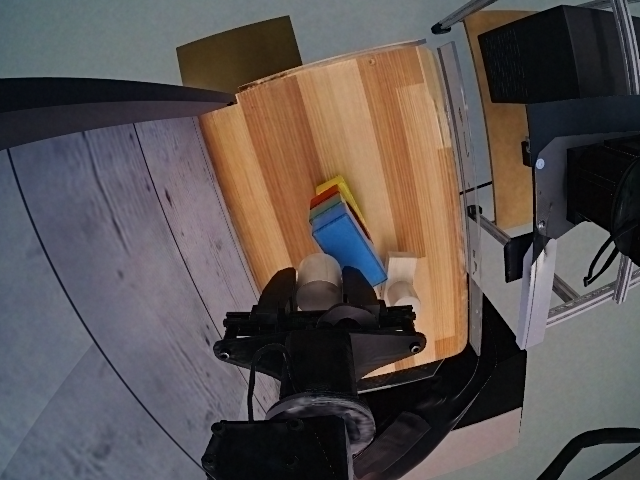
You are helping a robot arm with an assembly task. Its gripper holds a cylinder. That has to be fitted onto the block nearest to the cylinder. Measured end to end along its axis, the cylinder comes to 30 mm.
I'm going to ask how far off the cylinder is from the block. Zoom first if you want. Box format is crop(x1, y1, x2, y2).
crop(230, 130, 470, 370)
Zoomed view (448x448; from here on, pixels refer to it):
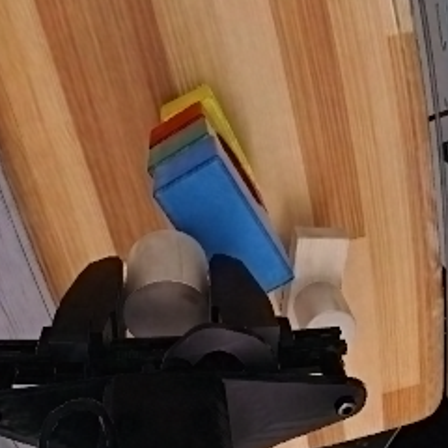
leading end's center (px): (166, 262)
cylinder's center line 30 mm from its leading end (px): (167, 315)
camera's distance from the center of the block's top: 22.4 cm
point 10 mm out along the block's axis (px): (229, 251)
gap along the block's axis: 10.2 mm
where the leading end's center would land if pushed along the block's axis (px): (167, 249)
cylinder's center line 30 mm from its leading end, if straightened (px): (166, 307)
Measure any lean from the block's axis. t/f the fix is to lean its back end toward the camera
true
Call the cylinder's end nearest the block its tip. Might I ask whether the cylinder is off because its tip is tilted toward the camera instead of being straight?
Yes
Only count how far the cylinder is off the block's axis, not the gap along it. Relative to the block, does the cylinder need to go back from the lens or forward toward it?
Forward toward the lens, 2.1 mm.
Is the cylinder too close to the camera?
No.
